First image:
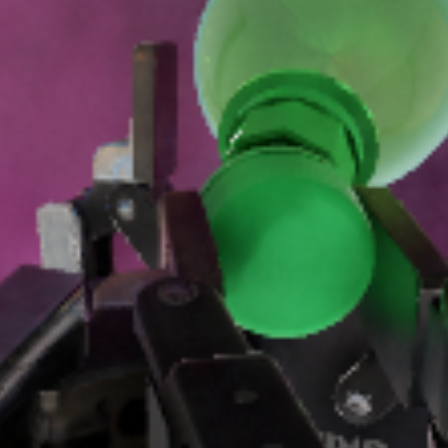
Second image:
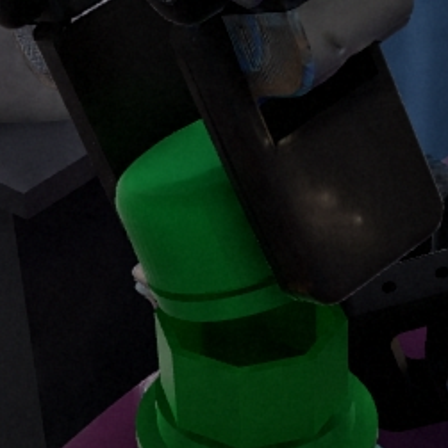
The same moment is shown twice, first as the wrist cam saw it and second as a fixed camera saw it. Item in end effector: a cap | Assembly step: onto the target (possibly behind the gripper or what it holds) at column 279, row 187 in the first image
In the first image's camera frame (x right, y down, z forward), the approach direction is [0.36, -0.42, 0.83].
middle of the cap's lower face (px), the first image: (273, 222)
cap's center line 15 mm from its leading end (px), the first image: (288, 260)
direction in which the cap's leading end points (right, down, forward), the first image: [0.03, -0.31, 0.95]
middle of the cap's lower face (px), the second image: (264, 258)
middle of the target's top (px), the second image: (249, 314)
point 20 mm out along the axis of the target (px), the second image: (243, 184)
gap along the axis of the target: 7 mm
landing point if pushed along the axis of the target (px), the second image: (266, 303)
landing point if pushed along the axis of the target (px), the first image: (280, 202)
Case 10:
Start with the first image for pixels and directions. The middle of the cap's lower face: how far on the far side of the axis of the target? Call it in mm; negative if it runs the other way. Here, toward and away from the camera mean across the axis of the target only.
+3
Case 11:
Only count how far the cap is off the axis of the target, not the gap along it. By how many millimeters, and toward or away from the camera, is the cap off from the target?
3 mm away from the camera.
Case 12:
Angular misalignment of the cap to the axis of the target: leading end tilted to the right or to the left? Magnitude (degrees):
left, 17 degrees
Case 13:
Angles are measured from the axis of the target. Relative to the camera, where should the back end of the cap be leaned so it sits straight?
Away from the camera
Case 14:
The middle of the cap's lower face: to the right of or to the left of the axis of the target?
right
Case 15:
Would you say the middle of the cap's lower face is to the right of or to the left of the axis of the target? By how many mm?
right, 1 mm
